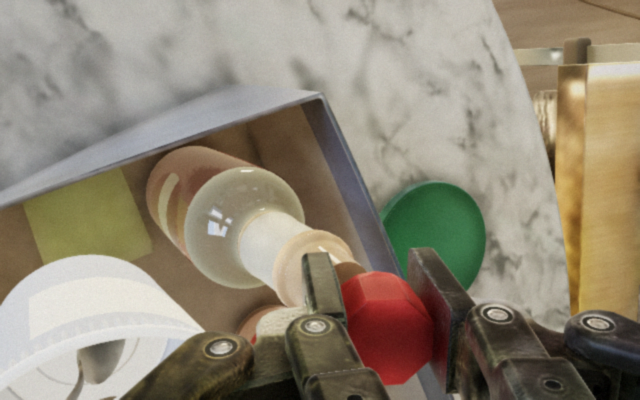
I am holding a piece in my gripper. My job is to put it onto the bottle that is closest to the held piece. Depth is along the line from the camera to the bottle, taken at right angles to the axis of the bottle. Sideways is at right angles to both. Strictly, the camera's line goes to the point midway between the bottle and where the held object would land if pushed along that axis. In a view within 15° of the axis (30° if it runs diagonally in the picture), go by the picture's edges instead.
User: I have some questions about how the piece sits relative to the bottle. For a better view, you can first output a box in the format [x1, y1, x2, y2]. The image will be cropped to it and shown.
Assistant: [310, 230, 480, 400]
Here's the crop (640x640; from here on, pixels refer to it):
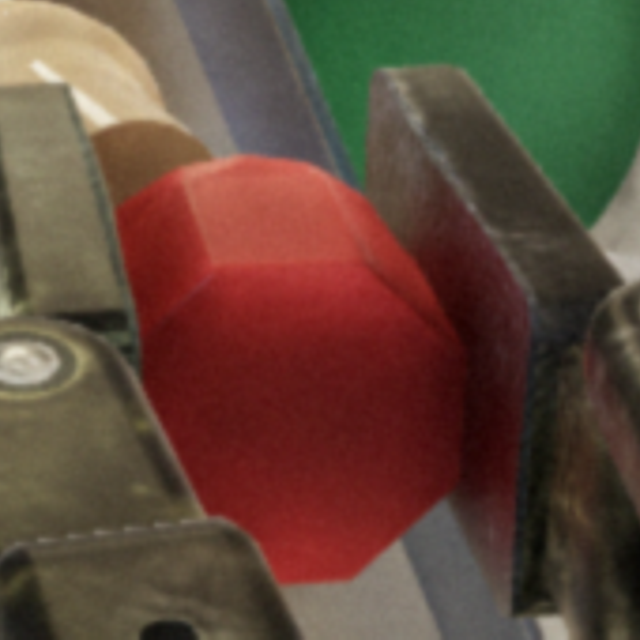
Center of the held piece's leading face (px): (238, 314)
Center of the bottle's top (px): (129, 235)
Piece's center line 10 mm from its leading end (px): (268, 390)
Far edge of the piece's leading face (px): (364, 407)
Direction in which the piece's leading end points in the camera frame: [-0.11, -0.32, 0.94]
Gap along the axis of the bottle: 16 mm
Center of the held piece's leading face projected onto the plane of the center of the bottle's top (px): (129, 242)
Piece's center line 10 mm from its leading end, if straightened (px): (316, 365)

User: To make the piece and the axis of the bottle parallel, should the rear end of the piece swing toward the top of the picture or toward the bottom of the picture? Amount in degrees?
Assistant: 17.6° up

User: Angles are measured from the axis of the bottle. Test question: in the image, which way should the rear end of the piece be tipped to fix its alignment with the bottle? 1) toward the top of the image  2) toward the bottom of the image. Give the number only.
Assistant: 1

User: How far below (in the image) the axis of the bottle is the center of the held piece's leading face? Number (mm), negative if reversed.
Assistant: 0

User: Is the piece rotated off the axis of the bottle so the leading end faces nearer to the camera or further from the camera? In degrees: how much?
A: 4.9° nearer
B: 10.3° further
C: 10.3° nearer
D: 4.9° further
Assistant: B

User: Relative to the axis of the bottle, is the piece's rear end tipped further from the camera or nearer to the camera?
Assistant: Nearer
